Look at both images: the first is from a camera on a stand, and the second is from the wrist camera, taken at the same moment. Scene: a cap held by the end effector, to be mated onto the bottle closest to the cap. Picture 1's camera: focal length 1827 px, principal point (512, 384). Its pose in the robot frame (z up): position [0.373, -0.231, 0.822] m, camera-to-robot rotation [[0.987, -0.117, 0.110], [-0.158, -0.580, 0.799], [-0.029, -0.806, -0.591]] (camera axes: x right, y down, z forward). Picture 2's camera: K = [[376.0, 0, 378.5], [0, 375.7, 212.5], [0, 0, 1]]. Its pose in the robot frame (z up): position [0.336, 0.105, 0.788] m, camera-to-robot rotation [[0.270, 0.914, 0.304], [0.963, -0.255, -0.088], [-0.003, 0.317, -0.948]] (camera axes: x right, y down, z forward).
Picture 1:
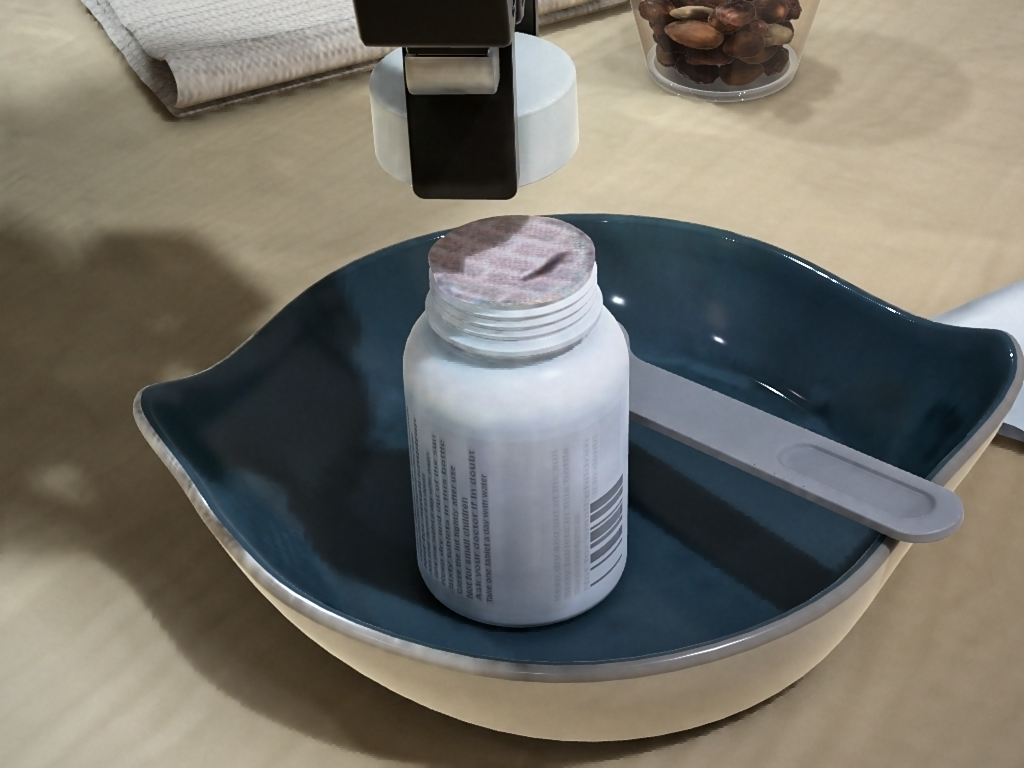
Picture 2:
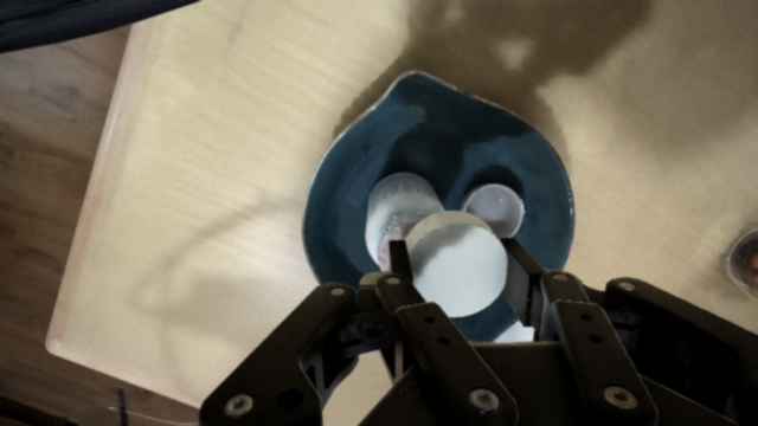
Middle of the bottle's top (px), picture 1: (511, 256)
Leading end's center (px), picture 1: (476, 143)
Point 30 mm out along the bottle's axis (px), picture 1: (506, 132)
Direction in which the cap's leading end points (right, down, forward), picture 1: [0.05, 0.81, 0.59]
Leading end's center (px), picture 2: (449, 256)
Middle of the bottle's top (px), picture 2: (413, 255)
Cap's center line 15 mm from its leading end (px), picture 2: (455, 270)
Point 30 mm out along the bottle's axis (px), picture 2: (418, 284)
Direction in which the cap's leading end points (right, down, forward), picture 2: [0.00, -0.30, 0.95]
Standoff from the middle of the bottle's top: 19 mm
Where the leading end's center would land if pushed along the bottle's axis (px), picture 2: (442, 240)
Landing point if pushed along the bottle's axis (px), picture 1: (480, 219)

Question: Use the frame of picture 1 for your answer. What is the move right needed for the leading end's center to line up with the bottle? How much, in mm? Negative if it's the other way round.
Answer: 6

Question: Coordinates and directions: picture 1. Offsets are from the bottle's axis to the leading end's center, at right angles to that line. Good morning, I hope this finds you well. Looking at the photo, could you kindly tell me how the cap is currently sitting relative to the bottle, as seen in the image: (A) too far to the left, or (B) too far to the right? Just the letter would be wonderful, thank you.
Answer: A

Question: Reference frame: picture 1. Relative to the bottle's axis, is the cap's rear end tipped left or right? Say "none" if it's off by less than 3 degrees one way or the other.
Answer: none

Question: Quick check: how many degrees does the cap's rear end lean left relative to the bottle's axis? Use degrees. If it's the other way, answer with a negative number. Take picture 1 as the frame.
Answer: 1

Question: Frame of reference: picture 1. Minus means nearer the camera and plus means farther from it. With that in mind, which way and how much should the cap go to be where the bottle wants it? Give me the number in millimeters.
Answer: -16 mm

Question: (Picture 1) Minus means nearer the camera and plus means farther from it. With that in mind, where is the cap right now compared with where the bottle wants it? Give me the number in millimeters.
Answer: +16 mm

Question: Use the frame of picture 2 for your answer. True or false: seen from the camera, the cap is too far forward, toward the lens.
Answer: True

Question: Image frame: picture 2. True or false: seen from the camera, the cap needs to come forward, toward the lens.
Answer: False
